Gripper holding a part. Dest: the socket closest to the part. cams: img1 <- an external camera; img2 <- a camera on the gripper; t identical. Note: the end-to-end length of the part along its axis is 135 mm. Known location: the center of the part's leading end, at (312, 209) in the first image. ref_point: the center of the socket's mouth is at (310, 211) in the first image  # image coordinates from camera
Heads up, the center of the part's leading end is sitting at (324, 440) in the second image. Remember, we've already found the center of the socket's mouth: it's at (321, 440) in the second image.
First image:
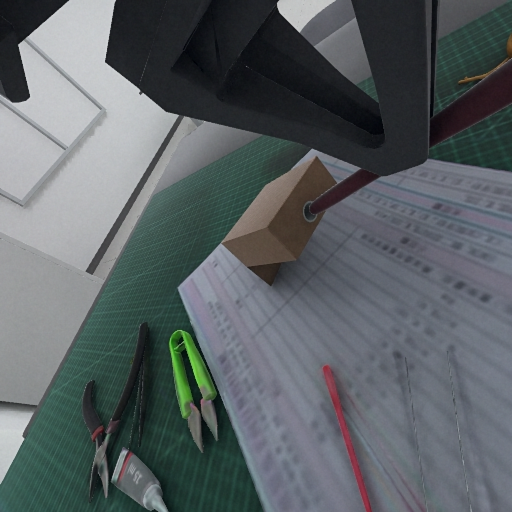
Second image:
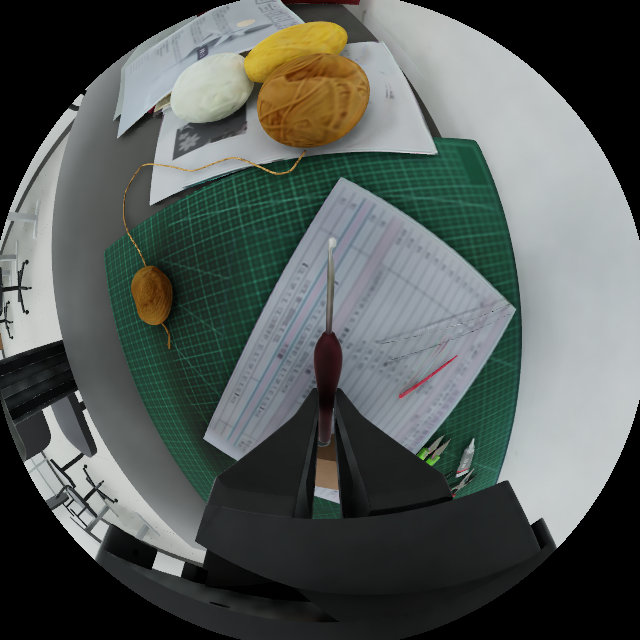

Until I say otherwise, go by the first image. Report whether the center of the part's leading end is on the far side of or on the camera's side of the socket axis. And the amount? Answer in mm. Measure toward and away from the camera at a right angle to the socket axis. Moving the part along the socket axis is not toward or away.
2.8 mm to the camera's side
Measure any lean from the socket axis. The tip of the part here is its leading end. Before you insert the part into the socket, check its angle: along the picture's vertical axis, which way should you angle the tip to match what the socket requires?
Up
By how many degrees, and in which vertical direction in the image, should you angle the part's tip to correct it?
9° up
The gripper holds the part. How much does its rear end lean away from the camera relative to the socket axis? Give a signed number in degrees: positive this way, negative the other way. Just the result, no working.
-8
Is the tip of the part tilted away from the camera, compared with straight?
Yes
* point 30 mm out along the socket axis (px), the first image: (358, 194)
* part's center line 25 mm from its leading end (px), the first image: (344, 189)
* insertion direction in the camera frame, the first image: [-0.53, 0.10, 0.84]
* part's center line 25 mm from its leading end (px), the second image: (325, 425)
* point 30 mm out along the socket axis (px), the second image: (322, 414)
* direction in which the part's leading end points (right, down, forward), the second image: [0.00, 0.79, 0.61]
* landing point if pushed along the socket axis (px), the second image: (324, 443)
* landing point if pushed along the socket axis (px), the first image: (306, 211)
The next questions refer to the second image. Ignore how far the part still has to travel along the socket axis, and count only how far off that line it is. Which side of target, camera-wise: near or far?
Near.
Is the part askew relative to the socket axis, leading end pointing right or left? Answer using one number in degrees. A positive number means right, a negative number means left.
0
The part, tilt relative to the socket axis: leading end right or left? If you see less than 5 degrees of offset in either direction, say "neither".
neither
